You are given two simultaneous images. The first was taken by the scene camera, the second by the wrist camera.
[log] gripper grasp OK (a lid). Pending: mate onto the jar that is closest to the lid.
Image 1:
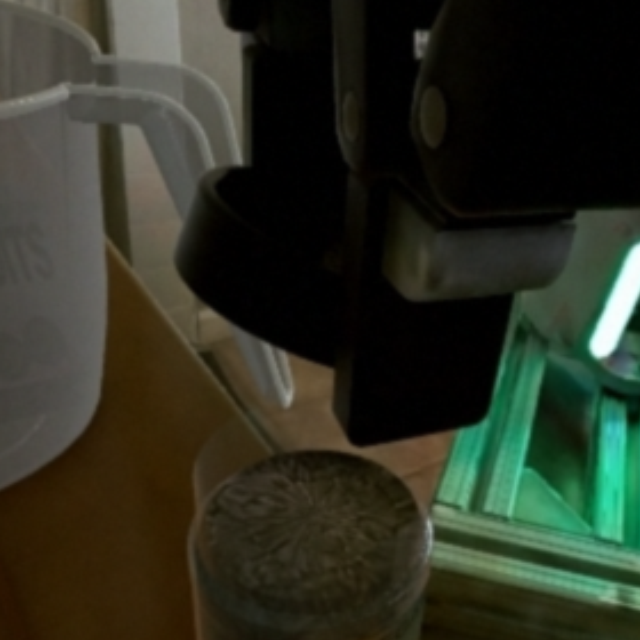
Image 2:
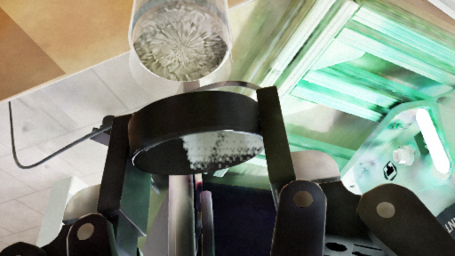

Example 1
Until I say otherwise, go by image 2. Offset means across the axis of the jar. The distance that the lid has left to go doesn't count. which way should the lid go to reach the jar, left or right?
left

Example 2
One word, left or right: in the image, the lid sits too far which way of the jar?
right

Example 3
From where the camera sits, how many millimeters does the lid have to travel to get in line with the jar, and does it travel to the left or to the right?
4.9 mm, to the left

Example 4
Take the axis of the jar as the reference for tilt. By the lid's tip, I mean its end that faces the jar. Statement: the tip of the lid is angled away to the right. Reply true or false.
false

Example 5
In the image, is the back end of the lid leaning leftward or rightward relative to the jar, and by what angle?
Rightward, 6°

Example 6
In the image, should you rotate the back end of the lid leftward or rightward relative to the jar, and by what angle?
Leftward, 6°

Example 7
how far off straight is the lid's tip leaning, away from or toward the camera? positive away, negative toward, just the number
-19°
